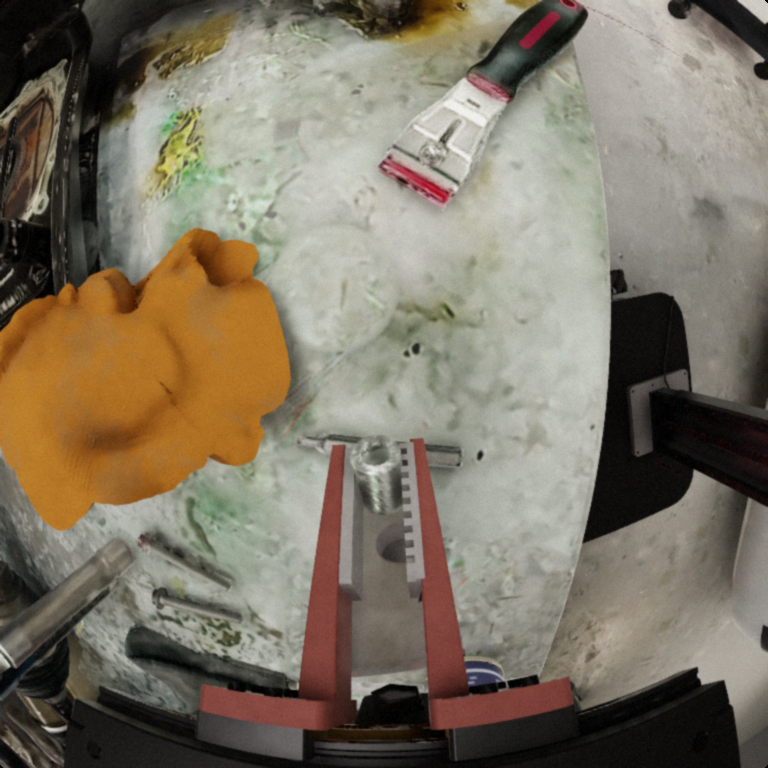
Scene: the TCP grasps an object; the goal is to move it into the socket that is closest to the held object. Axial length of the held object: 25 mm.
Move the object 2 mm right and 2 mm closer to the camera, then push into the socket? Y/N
No. Tilt the object's back end 5 degrees farther from the camera, pivoting on its leading end. Then make that move, and slide it straight in.

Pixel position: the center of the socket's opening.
(399, 543)

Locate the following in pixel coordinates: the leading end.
(384, 498)

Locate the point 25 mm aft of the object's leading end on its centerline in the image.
(375, 454)

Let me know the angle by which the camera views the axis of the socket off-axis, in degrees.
26 degrees

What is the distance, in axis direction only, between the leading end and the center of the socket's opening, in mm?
30 mm

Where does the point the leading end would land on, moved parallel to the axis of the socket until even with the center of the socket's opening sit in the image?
(393, 539)
